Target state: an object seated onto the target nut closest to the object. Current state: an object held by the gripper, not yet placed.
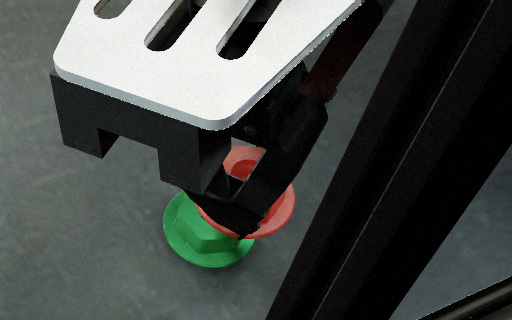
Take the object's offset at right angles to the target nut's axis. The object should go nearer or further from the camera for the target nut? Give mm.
Further, 4.5 mm.

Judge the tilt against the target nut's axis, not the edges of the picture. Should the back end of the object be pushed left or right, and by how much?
Right, 3°

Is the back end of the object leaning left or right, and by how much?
Left, 3°

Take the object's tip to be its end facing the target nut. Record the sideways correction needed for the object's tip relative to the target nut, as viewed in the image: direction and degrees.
Left, 3°

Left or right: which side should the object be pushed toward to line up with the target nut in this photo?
left

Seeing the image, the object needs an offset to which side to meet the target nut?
The left
